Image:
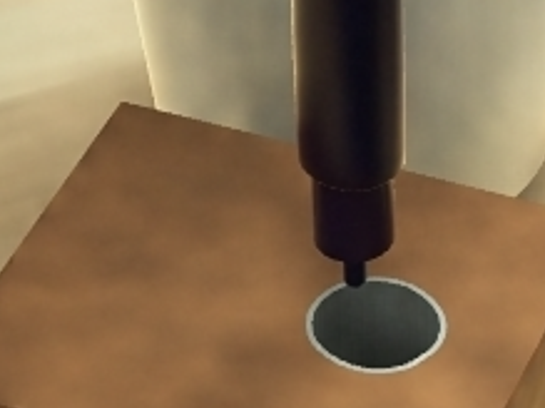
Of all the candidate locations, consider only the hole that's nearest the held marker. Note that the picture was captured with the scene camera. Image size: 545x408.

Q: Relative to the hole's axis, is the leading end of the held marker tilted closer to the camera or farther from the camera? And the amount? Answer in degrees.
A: closer, 0.7°
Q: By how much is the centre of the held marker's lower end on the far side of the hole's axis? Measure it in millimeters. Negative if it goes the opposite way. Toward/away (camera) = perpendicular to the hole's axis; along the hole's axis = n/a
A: 5
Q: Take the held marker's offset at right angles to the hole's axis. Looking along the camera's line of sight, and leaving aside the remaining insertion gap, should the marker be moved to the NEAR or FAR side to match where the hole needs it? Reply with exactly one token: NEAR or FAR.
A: NEAR
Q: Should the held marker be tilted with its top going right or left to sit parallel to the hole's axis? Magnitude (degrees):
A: right, 0.5°
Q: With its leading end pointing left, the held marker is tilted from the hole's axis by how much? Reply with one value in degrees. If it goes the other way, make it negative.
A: -0.5
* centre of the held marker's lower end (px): (355, 285)
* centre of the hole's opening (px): (376, 324)
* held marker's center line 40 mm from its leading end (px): (345, 6)
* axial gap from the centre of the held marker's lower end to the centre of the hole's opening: 1 mm
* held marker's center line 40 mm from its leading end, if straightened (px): (348, 9)
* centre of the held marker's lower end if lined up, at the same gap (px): (375, 315)
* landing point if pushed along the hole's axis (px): (355, 294)
